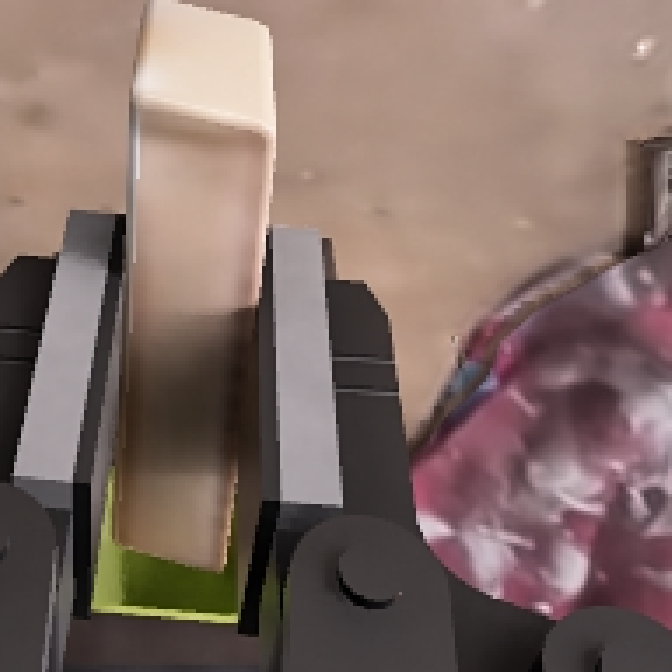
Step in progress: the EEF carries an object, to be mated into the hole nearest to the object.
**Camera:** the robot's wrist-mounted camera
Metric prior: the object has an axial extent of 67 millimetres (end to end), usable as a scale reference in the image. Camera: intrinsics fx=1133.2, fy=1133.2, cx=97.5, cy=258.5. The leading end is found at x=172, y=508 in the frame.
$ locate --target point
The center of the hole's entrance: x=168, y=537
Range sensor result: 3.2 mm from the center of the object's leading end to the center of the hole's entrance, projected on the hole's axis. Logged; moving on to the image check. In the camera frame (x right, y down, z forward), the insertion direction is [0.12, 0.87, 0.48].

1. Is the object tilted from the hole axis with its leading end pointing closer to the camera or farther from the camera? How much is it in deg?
Farther, 11°

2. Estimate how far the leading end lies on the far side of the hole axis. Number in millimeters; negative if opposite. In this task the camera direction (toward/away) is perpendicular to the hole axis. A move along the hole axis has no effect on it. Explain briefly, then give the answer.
Leading end at x=172, y=508, hole at x=168, y=537
Gap along the axis ≈ 3.2 mm
Pushed straight in, it lands at x=174, y=526
Its miss has a component of 9.9 px farther from the camera
Scale that way ≈ 5.34 px/mm
Offset = 9.9 / 5.34 = 1.9 mm
Answer: 1.9

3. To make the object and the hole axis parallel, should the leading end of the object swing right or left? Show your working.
Leading end at x=172, y=508
50 mm back along its center line: x=204, y=198
If it were straight, that would be at x=134, y=157
The difference has a component of 63.4 px right
At about 9.5 px/mm, that's 63.4 / 9.5 = 6.7 mm
Its rear end leans asin(6.7 / 50) = 8° that way, so its leading end points left
Answer: Right
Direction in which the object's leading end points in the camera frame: [-0.02, 0.77, 0.64]
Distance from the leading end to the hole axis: 2.1 mm
